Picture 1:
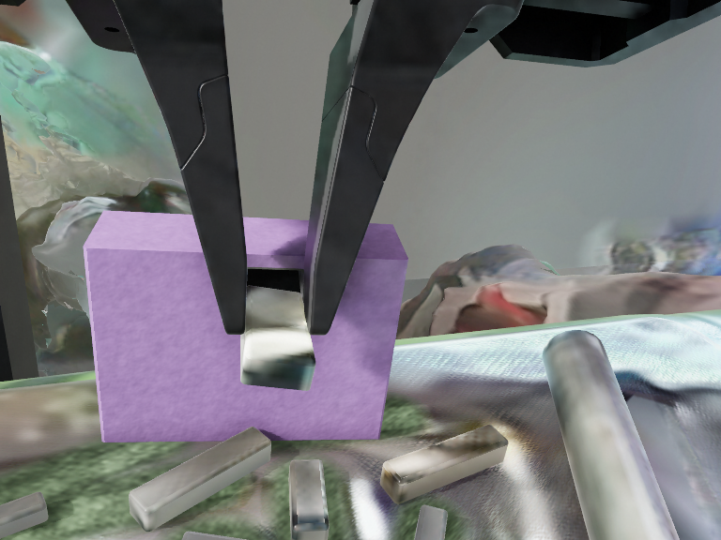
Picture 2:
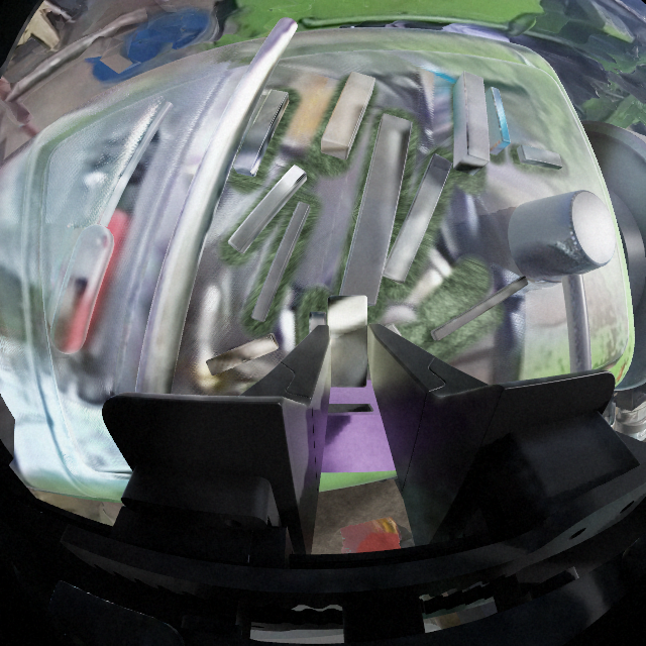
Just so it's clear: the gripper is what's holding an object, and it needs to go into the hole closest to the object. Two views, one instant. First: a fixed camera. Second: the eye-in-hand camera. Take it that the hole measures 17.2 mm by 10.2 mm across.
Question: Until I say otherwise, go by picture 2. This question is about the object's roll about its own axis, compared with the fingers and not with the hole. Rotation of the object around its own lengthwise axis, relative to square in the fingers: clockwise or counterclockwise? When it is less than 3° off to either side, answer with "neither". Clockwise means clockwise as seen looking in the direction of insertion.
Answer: Clockwise
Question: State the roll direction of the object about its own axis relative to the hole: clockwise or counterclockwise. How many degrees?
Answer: Clockwise, 8.0°
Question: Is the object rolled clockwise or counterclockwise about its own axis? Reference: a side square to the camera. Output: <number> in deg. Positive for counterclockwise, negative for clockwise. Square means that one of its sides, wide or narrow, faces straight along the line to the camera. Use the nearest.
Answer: -2.5
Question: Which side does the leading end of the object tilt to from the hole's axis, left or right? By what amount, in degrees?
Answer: Right, 1.2°
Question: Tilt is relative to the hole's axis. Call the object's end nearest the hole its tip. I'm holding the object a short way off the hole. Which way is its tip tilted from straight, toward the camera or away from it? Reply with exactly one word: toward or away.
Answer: away
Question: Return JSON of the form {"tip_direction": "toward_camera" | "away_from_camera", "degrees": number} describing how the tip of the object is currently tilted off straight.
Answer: {"tip_direction": "away_from_camera", "degrees": 4.8}
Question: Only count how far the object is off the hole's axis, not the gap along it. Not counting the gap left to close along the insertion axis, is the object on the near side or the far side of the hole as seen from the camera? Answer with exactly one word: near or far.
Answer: near
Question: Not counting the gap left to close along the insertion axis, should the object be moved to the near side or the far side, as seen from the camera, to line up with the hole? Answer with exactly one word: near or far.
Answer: far
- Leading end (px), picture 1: (271, 300)
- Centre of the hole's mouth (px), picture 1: (269, 287)
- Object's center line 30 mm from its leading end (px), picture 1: (278, 364)
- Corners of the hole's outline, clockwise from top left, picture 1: (236, 268), (304, 270), (302, 304), (235, 303)
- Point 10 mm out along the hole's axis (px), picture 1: (270, 306)
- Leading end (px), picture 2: (347, 385)
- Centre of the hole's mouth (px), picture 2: (347, 407)
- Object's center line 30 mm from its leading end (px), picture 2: (347, 304)
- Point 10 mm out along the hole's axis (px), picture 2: (348, 382)
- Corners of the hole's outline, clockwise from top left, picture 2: (324, 404), (367, 403), (372, 411), (325, 411)
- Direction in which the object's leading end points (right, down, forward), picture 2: [0.02, 0.99, 0.11]
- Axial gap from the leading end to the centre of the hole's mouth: 9.2 mm
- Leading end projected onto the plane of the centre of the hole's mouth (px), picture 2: (347, 409)
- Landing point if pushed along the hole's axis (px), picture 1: (271, 281)
